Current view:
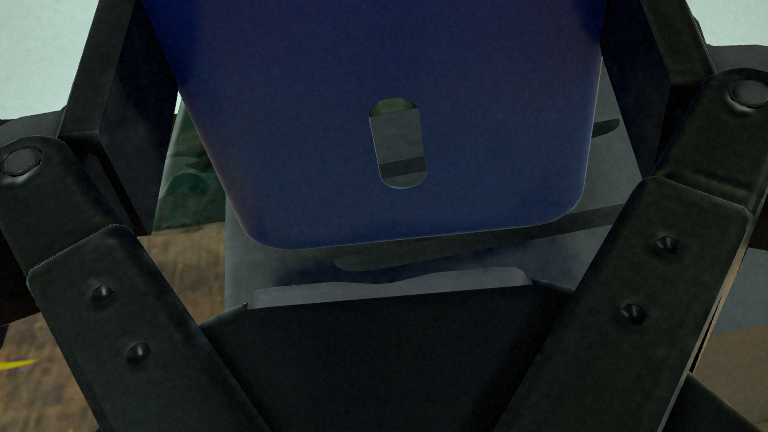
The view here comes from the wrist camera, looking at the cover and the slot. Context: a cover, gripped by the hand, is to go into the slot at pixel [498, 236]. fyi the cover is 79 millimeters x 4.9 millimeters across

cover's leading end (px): (413, 234)
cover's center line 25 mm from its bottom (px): (403, 169)
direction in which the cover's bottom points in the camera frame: [0.12, 0.57, 0.81]
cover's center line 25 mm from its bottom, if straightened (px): (400, 157)
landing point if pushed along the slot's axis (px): (415, 244)

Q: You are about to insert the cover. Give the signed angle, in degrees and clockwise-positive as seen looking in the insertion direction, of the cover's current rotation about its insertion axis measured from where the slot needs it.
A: +5.9°

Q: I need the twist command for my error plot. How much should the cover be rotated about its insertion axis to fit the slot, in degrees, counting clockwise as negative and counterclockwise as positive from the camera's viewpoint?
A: 5.9°

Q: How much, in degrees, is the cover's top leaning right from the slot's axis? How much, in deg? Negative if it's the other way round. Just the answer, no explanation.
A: 1.1

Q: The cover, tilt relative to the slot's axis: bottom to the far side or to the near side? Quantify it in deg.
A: 8.1° to the far side

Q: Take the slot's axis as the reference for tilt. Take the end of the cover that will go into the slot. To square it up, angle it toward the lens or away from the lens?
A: Toward the lens
